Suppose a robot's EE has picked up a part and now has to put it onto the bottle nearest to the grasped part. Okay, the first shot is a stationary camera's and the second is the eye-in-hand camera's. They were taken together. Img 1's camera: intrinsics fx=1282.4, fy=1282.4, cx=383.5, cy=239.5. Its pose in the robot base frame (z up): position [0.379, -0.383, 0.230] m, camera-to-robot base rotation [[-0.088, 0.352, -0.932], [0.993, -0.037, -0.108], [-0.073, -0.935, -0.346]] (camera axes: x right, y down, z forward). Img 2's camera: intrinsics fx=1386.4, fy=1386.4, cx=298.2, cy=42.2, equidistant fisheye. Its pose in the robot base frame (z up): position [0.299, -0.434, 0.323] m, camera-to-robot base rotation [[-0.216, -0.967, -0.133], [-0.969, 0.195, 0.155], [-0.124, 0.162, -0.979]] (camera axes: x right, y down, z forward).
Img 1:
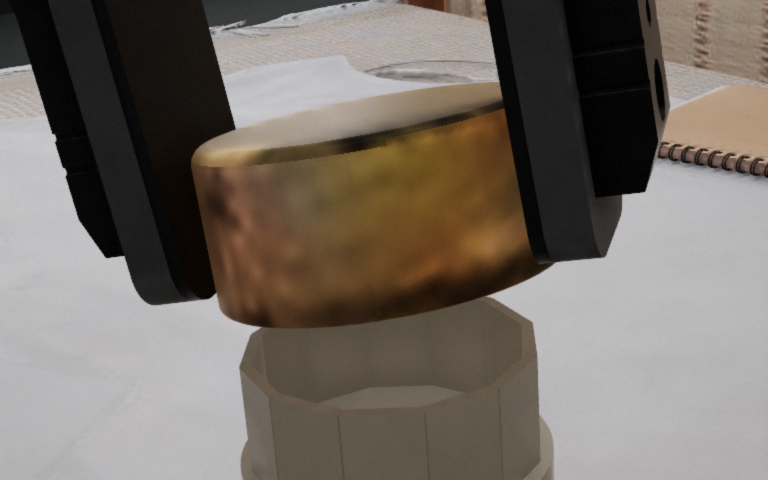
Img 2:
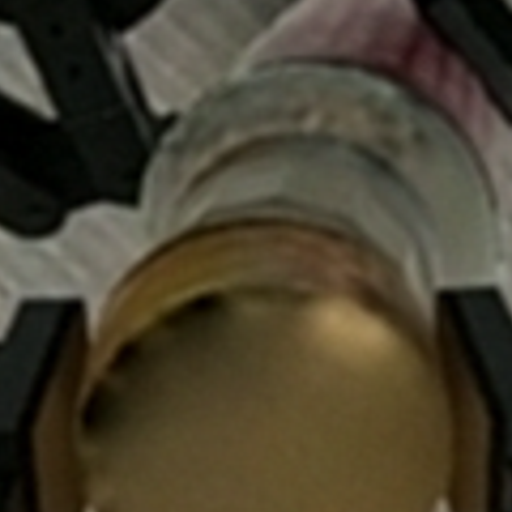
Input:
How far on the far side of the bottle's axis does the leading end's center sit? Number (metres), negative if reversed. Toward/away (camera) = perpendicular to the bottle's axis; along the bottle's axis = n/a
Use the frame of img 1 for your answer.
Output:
0.0021
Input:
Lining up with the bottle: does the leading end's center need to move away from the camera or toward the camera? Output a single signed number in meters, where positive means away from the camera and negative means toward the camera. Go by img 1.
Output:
-0.0021
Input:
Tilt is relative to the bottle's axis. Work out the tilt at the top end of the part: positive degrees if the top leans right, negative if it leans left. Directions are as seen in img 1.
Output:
-6°
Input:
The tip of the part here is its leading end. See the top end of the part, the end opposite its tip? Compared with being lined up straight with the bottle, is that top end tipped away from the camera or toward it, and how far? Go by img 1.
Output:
Away from the camera, 8 degrees.
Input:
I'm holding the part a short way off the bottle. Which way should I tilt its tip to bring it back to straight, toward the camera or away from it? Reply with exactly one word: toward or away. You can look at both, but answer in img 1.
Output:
away
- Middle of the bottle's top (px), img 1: x=389, y=344
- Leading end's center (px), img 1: x=393, y=272
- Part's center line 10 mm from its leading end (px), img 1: x=377, y=188
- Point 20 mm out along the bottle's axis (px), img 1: x=376, y=180
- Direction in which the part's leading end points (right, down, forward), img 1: [0.18, 0.96, 0.21]
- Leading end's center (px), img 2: x=263, y=376
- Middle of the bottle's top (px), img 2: x=276, y=333
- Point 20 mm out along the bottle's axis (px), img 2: x=250, y=399
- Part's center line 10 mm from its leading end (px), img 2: x=263, y=420
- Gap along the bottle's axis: 0.0081 m
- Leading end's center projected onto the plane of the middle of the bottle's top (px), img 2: x=273, y=350
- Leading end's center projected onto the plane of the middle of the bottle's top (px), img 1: x=397, y=336
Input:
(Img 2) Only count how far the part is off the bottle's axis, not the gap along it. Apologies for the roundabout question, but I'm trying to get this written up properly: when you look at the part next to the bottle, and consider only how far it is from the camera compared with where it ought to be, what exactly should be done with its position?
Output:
Move it closer to the camera
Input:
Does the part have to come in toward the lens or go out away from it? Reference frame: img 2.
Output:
in
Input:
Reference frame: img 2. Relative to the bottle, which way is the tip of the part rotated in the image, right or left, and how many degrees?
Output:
Left, 10 degrees
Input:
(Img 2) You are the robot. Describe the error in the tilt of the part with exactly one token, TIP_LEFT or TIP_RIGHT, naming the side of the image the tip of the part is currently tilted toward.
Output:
TIP_LEFT
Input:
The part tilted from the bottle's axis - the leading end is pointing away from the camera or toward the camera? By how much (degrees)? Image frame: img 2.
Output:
3° toward
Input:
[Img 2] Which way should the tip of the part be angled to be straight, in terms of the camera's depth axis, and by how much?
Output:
Away from the camera, 3°
